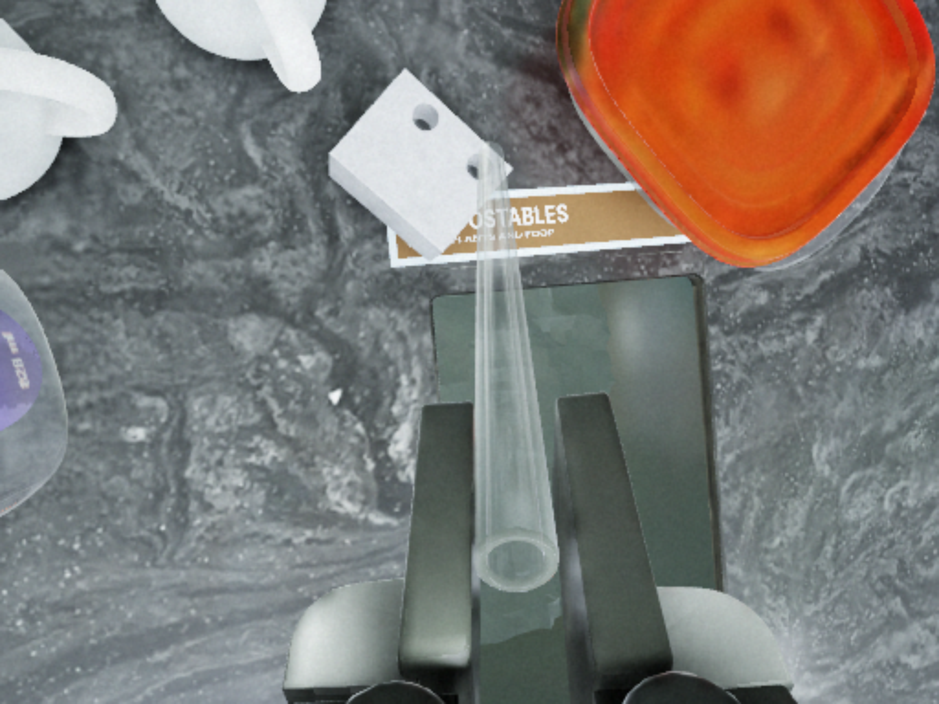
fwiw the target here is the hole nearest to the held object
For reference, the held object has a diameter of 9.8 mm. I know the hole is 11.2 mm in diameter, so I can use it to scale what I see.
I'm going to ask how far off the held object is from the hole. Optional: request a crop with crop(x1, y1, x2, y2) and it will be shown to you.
crop(400, 30, 590, 220)
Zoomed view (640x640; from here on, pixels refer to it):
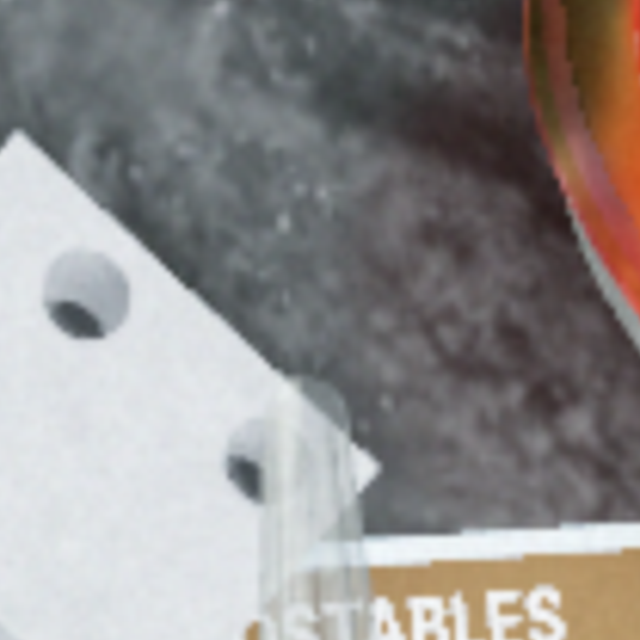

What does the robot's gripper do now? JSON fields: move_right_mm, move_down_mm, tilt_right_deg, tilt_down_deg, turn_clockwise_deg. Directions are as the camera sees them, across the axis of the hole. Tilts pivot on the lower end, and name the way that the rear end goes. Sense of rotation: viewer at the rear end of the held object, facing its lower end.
{"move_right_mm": 0.1, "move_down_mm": -0.2, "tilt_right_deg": 12, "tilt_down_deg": -28, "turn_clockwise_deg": 0}

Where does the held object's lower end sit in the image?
(305, 420)

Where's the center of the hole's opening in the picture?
(267, 460)

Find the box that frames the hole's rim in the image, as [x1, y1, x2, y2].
[224, 415, 310, 505]

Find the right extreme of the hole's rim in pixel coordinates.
(310, 463)

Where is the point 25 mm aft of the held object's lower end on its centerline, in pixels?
(308, 472)

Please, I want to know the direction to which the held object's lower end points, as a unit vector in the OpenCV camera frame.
[0.01, -0.49, 0.87]

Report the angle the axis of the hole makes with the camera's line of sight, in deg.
19

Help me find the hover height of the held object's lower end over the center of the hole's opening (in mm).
20

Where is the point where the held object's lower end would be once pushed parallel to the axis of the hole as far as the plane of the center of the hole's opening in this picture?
(267, 462)

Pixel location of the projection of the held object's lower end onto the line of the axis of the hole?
(305, 418)
